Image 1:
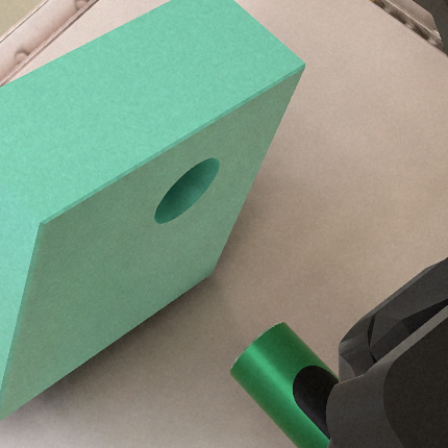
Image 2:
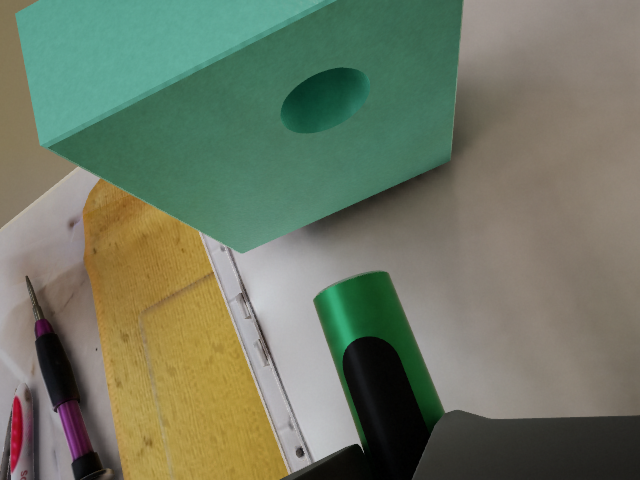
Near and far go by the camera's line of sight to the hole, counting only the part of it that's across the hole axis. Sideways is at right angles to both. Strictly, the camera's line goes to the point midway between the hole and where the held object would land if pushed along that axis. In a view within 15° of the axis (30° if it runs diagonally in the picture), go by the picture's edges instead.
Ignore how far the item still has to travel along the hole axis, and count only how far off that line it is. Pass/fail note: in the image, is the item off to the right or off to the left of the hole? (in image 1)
Off to the left
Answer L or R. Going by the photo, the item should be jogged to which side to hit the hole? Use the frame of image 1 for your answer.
R
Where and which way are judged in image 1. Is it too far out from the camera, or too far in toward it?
Too far out from the camera, 1 mm.
